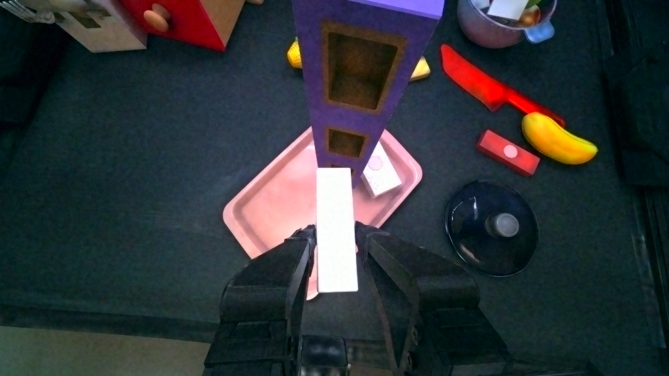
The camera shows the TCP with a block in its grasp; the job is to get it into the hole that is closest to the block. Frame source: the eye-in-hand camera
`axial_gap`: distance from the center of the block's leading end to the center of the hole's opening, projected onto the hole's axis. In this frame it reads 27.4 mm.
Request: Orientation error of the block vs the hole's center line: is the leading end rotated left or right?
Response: left

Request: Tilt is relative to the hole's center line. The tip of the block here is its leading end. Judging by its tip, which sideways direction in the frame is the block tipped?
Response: Left

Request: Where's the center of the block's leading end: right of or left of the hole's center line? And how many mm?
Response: 3.1 mm left

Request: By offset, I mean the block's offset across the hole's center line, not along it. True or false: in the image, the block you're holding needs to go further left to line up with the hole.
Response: False

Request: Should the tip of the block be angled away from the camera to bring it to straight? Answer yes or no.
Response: no

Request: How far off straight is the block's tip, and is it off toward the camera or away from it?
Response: 9°, away from the camera

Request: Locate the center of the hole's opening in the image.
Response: (345, 145)

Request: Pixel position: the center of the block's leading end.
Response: (332, 178)

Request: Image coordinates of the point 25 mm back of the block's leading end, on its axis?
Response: (333, 213)

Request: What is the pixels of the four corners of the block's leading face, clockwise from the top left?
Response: (316, 167), (350, 167), (345, 187), (317, 188)

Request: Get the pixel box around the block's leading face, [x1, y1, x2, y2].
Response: [316, 167, 350, 188]

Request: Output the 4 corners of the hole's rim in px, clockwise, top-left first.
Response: (328, 128), (366, 137), (358, 158), (328, 151)

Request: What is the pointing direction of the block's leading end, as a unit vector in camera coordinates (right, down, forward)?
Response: [-0.03, -0.94, 0.35]

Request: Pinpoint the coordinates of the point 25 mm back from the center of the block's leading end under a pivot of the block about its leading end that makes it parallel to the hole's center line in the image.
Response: (323, 213)

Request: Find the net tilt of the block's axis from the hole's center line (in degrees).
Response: 17
